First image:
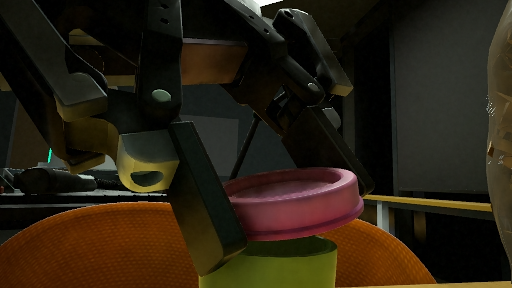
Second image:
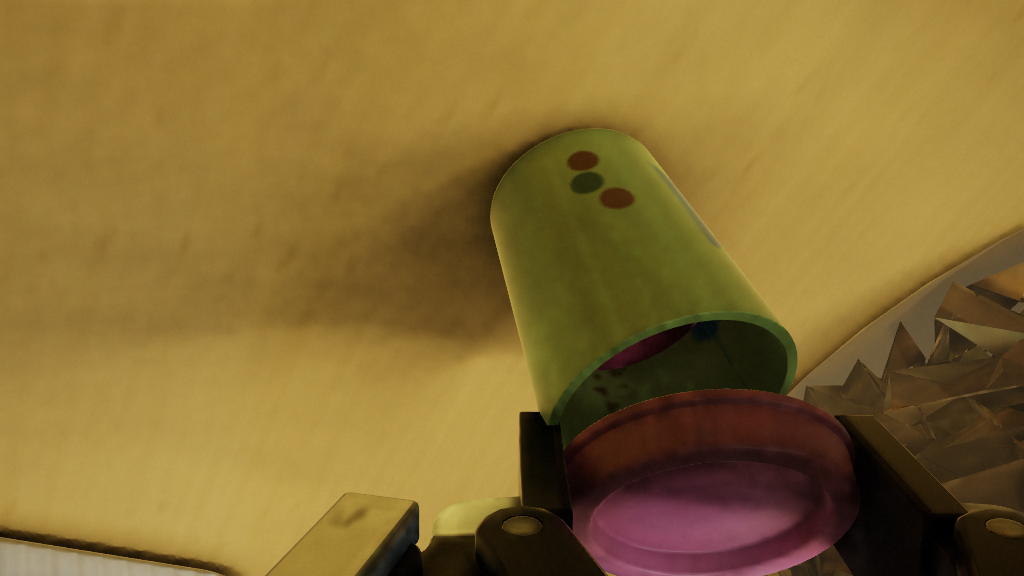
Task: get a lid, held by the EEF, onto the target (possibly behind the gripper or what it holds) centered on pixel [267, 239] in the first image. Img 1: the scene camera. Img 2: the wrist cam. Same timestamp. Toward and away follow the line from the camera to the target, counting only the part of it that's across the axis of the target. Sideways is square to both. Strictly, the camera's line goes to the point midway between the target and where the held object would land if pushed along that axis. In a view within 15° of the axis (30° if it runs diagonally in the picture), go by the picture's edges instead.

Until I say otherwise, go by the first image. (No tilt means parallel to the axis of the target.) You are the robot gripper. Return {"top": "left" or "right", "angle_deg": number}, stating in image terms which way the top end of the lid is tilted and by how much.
{"top": "left", "angle_deg": 9.2}
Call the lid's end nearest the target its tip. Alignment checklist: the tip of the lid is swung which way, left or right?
right
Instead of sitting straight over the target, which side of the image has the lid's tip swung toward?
Right
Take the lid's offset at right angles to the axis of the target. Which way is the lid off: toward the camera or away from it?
Toward the camera, 3.6 mm.
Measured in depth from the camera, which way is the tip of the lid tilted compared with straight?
Away from the camera
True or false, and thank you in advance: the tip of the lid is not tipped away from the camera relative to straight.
False
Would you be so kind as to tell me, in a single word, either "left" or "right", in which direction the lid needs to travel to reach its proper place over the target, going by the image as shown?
left
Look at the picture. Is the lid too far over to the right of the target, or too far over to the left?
right
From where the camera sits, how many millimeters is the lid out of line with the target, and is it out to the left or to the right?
5.0 mm, to the right
